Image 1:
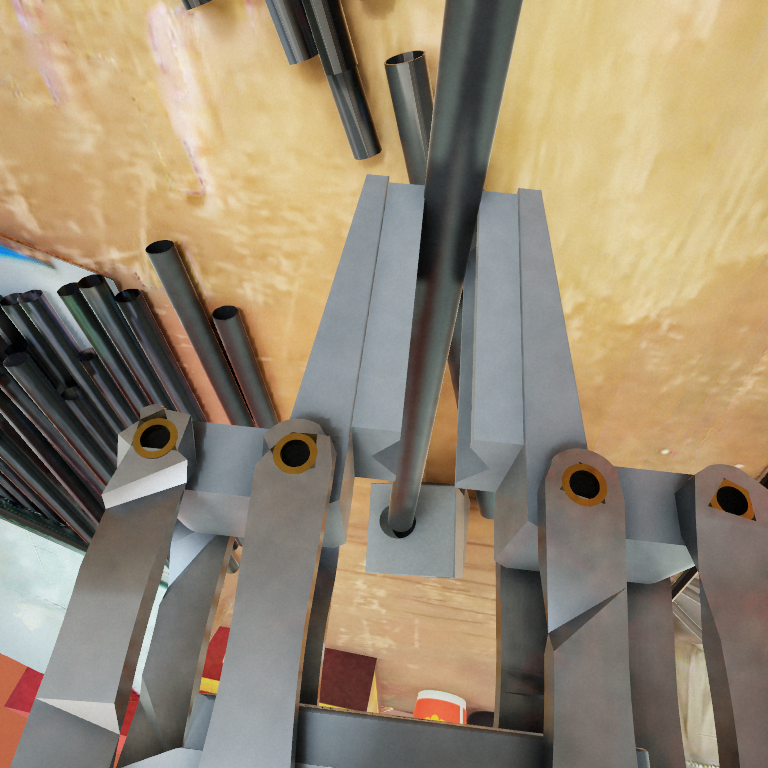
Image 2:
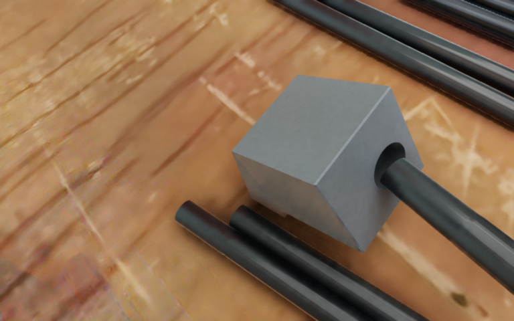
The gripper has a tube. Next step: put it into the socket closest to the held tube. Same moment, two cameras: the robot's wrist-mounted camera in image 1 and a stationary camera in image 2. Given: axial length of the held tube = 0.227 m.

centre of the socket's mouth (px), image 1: (397, 520)
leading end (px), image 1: (400, 521)
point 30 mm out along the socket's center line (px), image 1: (383, 515)
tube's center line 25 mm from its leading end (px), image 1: (403, 499)
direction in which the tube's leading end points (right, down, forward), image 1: [-0.03, 0.58, 0.81]
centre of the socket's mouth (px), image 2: (390, 166)
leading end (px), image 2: (392, 171)
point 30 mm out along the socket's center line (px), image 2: (480, 193)
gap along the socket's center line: 2.2 mm
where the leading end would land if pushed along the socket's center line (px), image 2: (387, 169)
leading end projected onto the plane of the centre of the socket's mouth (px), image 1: (401, 521)
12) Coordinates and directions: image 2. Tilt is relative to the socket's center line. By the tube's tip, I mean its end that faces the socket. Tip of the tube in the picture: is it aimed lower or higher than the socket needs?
higher
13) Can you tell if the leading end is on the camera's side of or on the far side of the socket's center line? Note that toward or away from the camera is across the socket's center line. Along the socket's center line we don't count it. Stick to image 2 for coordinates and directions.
camera's side
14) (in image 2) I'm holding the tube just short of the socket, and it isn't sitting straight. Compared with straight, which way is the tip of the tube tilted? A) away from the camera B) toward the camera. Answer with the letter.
B
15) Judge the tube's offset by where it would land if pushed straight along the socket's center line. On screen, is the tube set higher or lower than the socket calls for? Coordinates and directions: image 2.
lower
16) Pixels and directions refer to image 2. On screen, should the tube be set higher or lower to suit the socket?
higher
